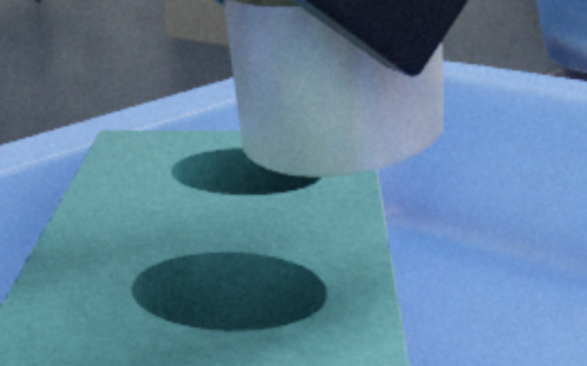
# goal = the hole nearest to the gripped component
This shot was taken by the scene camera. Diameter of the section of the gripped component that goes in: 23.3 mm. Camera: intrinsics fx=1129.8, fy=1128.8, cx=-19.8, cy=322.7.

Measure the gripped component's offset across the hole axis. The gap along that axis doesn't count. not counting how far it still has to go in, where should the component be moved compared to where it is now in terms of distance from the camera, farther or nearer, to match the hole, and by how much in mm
nearer, 7.4 mm

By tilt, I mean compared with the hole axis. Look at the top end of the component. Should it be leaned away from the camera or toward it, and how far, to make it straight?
Away from the camera, 8 degrees

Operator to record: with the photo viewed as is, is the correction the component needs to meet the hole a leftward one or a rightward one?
Leftward

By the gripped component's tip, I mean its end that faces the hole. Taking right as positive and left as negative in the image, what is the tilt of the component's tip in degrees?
8°

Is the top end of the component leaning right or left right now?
Left
